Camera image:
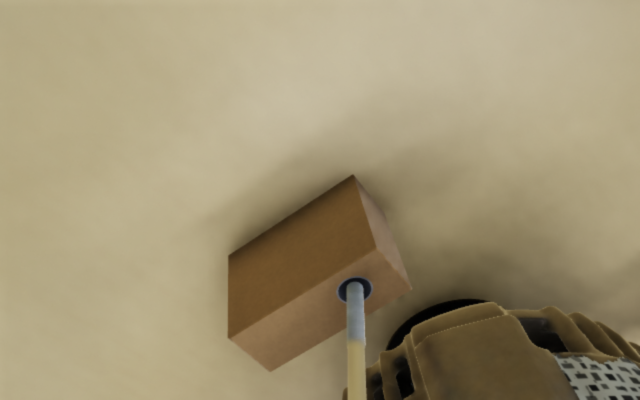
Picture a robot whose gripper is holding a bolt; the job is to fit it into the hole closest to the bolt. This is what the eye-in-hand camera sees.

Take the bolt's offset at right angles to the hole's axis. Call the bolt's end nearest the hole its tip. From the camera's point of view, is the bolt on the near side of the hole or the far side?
The near side.
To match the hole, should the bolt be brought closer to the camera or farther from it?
Farther
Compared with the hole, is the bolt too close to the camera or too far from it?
Too close
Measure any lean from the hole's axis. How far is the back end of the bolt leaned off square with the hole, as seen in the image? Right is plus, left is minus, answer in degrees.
-8°
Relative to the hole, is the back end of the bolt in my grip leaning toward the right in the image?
No
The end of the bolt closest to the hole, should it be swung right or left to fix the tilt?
It should be swung left.
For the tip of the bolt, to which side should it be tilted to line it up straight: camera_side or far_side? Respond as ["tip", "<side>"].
["tip", "camera_side"]
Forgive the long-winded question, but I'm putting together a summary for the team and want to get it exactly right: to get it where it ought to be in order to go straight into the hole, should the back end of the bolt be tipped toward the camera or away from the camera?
Away
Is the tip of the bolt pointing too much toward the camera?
No
